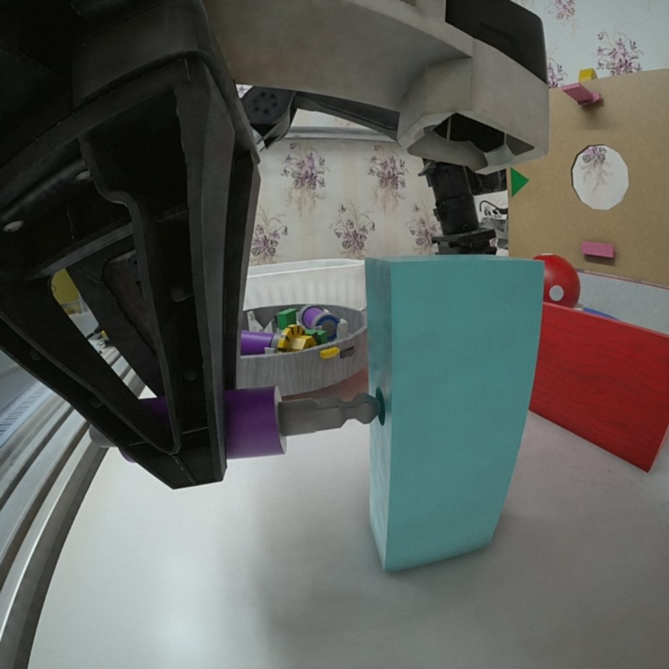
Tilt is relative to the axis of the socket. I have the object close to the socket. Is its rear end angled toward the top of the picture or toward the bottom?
Bottom
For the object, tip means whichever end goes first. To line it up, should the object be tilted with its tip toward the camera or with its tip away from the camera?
Tilt it 2° with its tip away from the camera.
